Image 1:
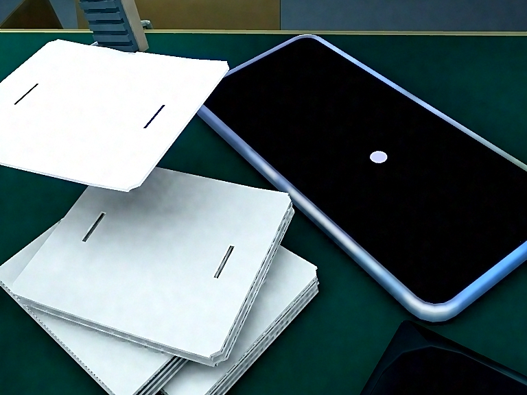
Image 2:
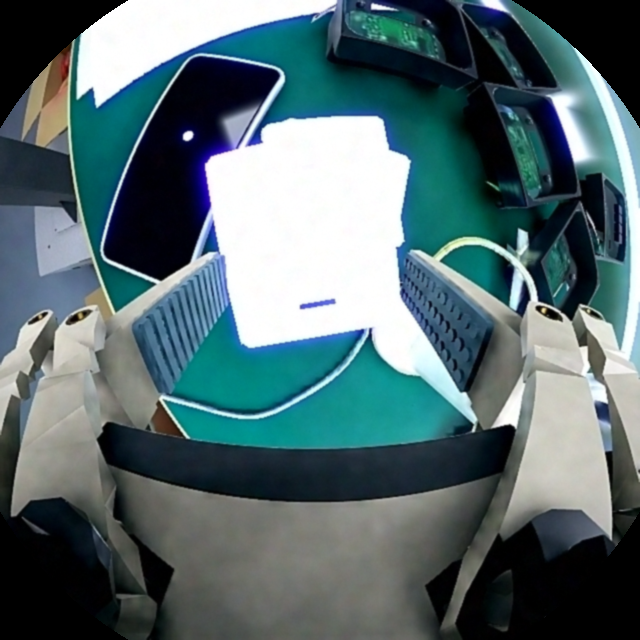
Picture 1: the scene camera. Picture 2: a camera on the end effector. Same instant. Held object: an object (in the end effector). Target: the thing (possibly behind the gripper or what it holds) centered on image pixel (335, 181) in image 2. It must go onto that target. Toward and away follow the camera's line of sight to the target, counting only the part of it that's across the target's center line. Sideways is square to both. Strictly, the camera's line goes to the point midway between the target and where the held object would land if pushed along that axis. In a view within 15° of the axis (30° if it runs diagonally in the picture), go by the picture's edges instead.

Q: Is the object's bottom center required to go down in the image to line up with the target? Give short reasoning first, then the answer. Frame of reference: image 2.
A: Bottom at x=306, y=236, target at x=335, y=181
Gap along the axis ≈ 36.4 mm
Pushed straight on, it lands at x=301, y=238
Its miss has a component of 58.0 px down in the image
Scale that way ≈ 1.9 px/mm
Offset = 58.0 / 1.9 = 30.5 mm
=> no
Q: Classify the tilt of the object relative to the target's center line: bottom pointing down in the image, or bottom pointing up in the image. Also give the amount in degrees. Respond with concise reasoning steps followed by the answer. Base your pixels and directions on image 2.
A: Bottom at x=306, y=236
10 mm back along its center line: x=306, y=235
If it were straight, that would be at x=308, y=235
The difference has a component of 0.4 px down in the image
At about 2.99 px/mm, that's 0.4 / 2.99 = 0.1 mm
Its back end leans asin(0.1 / 10) = 1° that way, so its bottom points up in the image
=> up, 1 degree
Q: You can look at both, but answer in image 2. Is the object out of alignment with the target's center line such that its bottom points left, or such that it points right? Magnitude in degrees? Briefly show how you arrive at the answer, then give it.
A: Bottom at x=306, y=236
10 mm back along its center line: x=306, y=235
If it were straight, that would be at x=308, y=235
The difference has a component of 1.8 px left
At about 3.04 px/mm, that's 1.8 / 3.04 = 0.6 mm
Its back end leans asin(0.6 / 10) = 3° that way, so its bottom points right
=> right, 3 degrees
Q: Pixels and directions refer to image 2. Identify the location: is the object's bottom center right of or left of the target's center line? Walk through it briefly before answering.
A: Bottom at x=306, y=236, target at x=335, y=181
Gap along the axis ≈ 36.4 mm
Pushed straight on, it lands at x=301, y=238
Its miss has a component of 34.3 px left
Scale that way ≈ 1.97 px/mm
Offset = 34.3 / 1.97 = 17.4 mm
=> left
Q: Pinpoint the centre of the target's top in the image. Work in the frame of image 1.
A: x=155, y=241
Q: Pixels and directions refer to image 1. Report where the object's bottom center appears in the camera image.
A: x=88, y=106
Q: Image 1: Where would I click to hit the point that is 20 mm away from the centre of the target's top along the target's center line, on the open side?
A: x=139, y=203
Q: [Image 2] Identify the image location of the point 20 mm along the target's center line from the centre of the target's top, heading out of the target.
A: x=343, y=171
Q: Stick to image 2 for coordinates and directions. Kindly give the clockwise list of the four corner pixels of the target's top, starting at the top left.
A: x=260, y=125, x=382, y=115, x=405, y=246, x=283, y=264
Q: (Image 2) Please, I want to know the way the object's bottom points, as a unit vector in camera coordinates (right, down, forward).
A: [-0.06, -0.30, 0.95]
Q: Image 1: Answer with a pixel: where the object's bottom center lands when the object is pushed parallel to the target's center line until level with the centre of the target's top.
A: x=121, y=181
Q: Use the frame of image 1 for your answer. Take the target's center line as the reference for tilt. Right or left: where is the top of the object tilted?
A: right
